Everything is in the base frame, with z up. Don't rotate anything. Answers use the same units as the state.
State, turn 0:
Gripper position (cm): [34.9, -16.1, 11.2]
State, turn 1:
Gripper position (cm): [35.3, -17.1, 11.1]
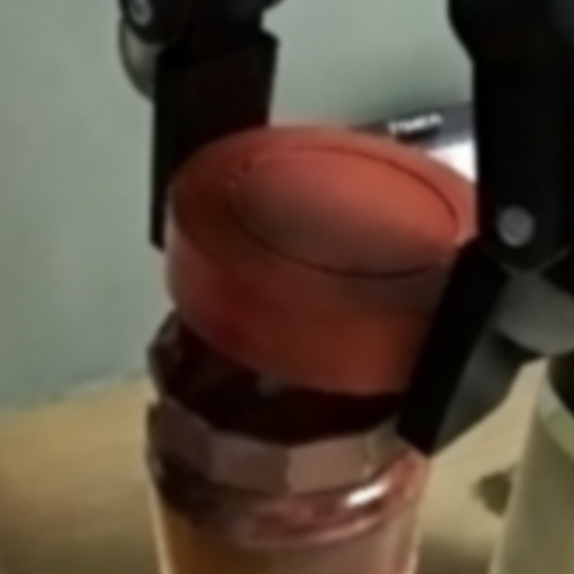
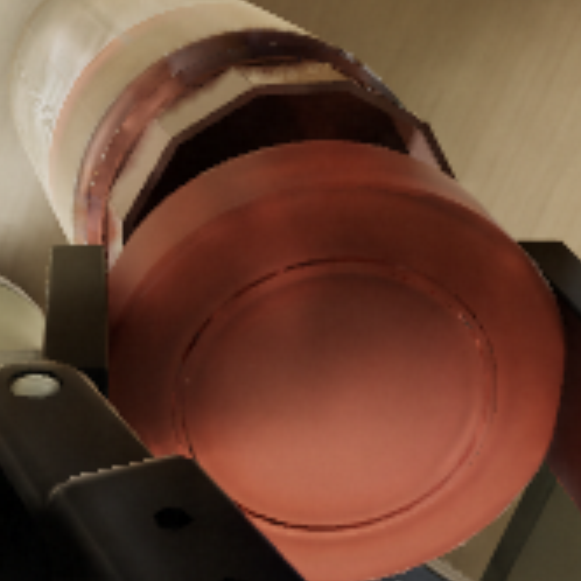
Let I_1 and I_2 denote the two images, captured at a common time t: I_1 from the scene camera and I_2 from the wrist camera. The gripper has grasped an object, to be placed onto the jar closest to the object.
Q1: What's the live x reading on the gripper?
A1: 35.3 cm

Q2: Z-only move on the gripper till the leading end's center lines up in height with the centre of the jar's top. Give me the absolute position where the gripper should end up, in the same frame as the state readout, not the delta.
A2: [35.3, -17.1, 10.0]

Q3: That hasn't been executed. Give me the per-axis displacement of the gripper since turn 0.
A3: [0.4, -1.0, -0.1]
